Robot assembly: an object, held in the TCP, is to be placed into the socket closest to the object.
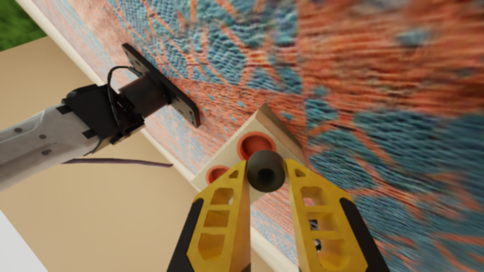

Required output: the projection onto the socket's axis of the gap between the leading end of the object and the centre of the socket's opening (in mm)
24 mm
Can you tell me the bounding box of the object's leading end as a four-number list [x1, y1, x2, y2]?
[247, 149, 285, 181]
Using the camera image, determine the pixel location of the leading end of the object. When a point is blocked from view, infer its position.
[265, 166]
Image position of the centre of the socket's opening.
[256, 150]
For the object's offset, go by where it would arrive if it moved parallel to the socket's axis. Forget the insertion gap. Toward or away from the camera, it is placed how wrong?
Too much toward the camera
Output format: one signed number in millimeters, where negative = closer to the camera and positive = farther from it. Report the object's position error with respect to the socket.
-2
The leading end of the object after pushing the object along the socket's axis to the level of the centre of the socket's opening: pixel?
[267, 150]
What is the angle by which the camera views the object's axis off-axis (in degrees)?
30°
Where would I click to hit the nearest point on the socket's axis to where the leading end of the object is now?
[252, 165]
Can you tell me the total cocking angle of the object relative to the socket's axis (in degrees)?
4°
